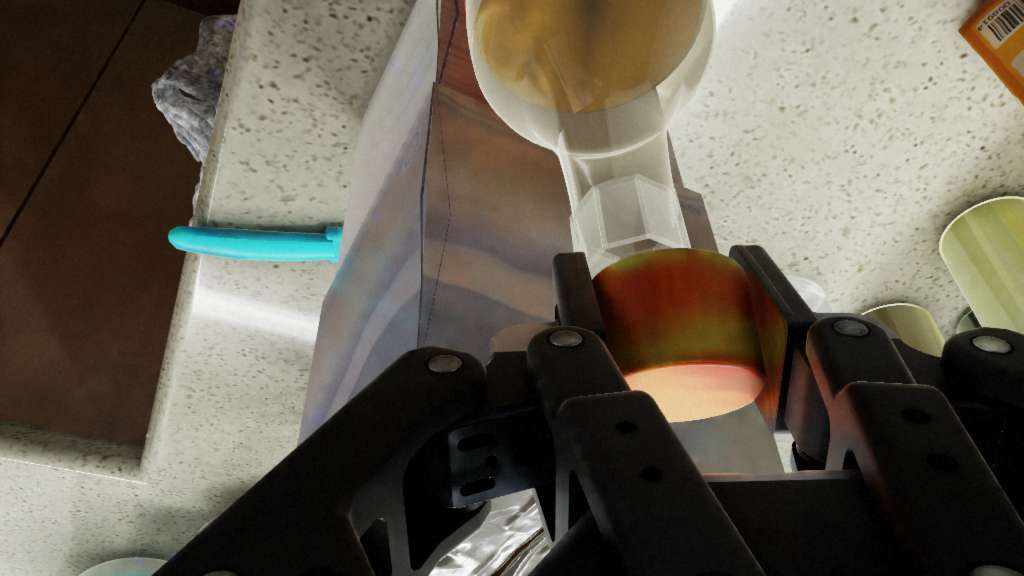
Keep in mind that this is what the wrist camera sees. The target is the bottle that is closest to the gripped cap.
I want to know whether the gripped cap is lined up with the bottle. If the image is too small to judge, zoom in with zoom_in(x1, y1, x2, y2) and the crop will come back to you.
zoom_in(420, 0, 820, 400)
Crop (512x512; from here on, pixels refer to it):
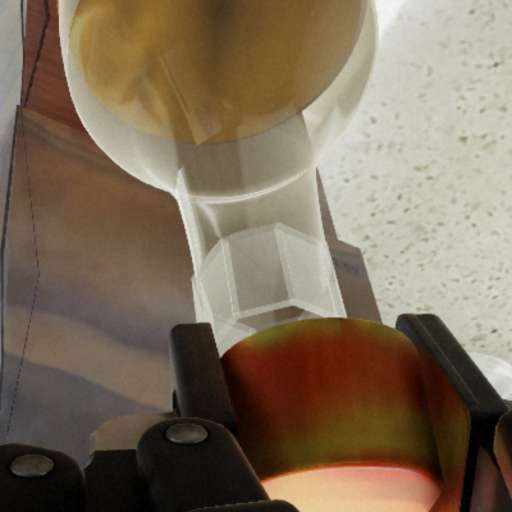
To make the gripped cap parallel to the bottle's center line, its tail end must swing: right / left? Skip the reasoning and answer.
Right
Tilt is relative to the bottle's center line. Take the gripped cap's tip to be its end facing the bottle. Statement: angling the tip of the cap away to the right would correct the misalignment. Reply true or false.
false
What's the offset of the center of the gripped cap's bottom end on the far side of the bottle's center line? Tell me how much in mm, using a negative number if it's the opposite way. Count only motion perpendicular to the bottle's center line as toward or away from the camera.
-7
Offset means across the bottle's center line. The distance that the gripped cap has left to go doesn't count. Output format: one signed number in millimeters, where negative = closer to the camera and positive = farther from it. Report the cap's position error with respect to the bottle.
-7
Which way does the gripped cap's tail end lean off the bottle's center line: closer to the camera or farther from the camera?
Farther
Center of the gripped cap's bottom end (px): x=313, y=365
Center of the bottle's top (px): x=278, y=356
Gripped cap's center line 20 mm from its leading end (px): x=329, y=489
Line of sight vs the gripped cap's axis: 63°
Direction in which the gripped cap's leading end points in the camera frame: [-0.03, -0.89, 0.46]
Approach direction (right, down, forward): [-0.03, -0.72, 0.70]
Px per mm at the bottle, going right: 6.2
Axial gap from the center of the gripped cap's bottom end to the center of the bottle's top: 10 mm
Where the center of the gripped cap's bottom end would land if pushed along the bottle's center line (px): x=303, y=322
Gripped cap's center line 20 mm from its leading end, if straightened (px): x=336, y=469
